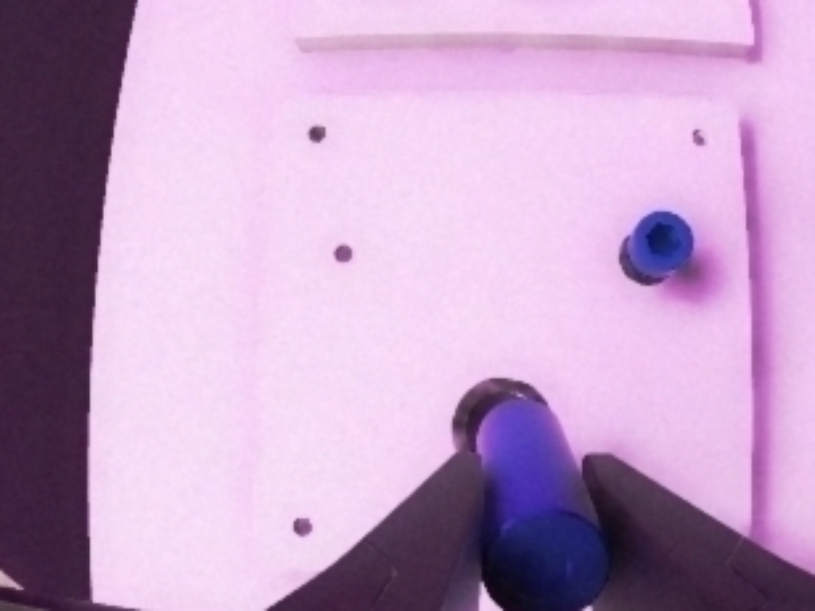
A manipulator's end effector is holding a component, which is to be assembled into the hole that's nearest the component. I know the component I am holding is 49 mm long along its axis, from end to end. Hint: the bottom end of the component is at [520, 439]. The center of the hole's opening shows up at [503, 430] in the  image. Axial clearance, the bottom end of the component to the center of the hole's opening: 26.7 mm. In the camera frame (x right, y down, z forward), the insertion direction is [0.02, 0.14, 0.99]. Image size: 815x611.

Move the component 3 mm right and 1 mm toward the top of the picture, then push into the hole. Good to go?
Not yet. That move goes the wrong way. Swing the component's back end 16° toward the top of the picture, pivoting on its leading end. Move the component 3 mm left and 1 mm toward the top of the picture. Then guide it straight in.
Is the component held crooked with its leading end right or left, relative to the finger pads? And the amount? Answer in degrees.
0°
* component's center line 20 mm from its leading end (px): [528, 480]
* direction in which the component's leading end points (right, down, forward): [-0.01, -0.13, 0.99]
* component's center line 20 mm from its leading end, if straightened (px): [525, 445]
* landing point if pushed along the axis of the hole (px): [516, 433]
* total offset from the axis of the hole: 3 mm
